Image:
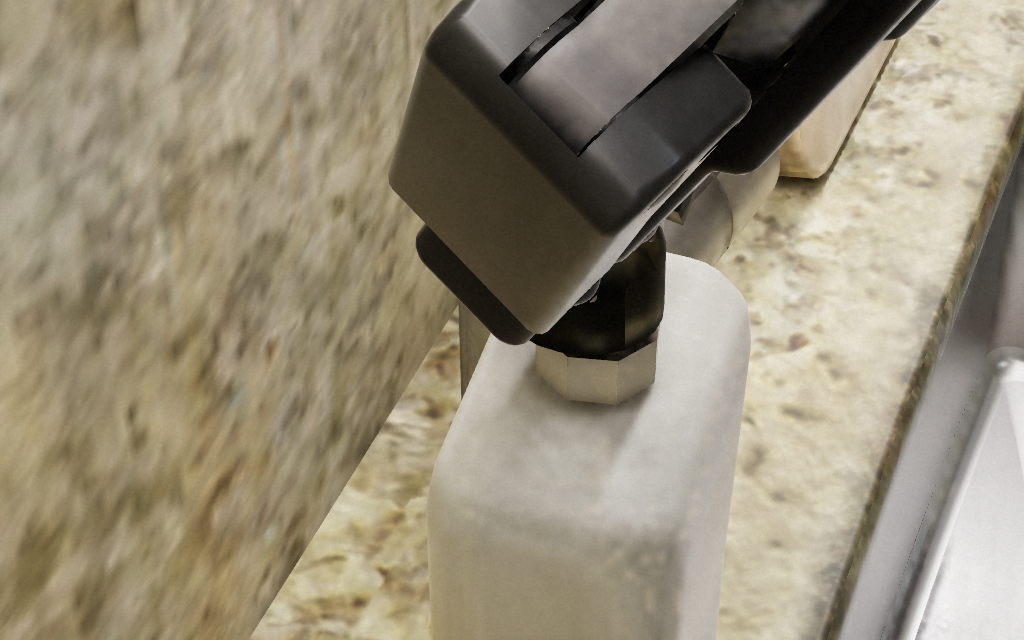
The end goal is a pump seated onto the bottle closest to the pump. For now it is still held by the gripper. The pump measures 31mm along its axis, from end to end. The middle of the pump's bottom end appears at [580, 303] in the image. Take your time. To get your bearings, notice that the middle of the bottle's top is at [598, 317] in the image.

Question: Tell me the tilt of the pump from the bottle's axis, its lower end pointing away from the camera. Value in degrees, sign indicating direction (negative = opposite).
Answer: -1
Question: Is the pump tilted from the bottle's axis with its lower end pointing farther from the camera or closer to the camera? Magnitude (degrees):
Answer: closer, 1°
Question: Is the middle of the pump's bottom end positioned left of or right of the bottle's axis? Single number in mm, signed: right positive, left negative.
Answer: -2.9
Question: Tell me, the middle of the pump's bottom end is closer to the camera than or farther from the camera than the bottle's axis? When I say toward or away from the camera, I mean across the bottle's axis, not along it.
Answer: farther
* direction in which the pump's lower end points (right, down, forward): [0.02, 0.75, 0.66]
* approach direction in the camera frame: [0.00, 0.74, 0.68]
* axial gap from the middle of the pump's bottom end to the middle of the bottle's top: 2.0 mm
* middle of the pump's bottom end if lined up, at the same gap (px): [599, 308]
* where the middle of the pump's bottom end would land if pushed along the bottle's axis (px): [579, 313]
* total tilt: 2°
